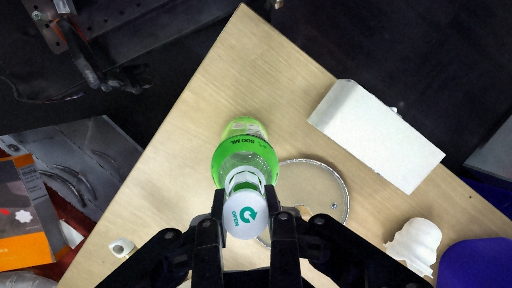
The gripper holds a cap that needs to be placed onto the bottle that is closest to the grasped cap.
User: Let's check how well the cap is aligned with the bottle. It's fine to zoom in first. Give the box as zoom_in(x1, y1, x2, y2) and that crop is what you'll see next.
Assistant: zoom_in(190, 170, 290, 270)
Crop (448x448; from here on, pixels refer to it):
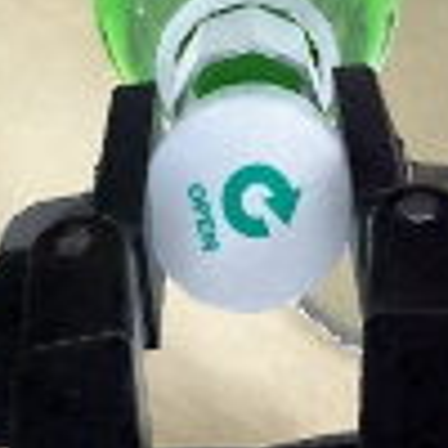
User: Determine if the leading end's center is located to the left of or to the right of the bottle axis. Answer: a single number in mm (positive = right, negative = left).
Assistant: 0.3
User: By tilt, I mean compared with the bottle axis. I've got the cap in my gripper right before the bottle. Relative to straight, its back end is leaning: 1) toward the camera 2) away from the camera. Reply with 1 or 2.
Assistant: 1
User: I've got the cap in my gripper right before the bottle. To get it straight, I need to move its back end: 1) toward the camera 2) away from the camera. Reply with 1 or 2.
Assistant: 2
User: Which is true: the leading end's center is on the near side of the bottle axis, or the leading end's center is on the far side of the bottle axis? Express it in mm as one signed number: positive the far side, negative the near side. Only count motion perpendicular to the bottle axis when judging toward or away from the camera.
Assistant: 6.9
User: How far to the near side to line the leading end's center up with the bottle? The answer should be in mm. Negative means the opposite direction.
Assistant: 6.9
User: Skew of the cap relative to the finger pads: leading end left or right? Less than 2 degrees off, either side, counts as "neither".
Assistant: neither
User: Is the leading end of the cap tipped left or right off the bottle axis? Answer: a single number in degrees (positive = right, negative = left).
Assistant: 1
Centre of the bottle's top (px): (248, 113)
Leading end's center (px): (252, 179)
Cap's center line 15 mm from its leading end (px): (250, 195)
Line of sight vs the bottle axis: 25 degrees
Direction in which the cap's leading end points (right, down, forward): [-0.02, 0.12, 0.99]
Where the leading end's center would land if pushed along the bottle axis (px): (251, 152)
